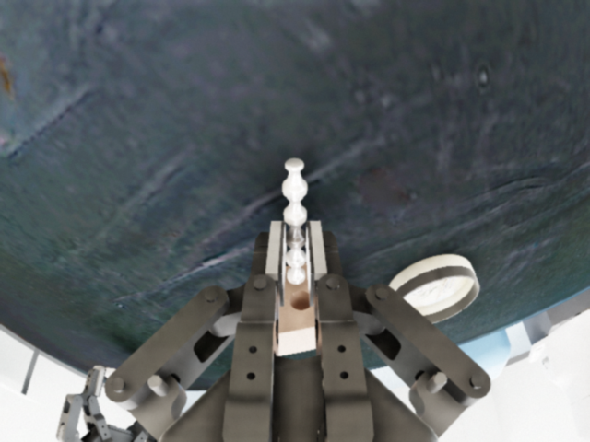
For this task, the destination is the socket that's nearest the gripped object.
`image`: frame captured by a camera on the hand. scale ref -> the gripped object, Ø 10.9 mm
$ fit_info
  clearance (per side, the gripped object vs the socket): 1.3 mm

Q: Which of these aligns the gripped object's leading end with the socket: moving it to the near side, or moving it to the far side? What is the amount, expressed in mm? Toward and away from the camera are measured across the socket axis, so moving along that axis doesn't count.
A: 13 mm to the near side
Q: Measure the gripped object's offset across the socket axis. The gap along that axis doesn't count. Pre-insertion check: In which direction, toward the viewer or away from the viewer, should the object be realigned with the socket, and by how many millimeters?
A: Toward the viewer, 13 mm
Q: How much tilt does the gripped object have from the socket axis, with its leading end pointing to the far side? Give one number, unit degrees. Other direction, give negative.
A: 0
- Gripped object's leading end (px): (296, 277)
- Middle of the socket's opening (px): (301, 300)
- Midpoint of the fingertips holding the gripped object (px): (296, 244)
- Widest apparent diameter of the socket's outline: 23 px
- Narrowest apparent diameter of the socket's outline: 19 px
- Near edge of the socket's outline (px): (300, 310)
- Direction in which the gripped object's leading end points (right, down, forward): [0.01, 0.73, 0.69]
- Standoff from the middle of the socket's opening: 5 mm
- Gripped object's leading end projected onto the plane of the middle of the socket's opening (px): (296, 281)
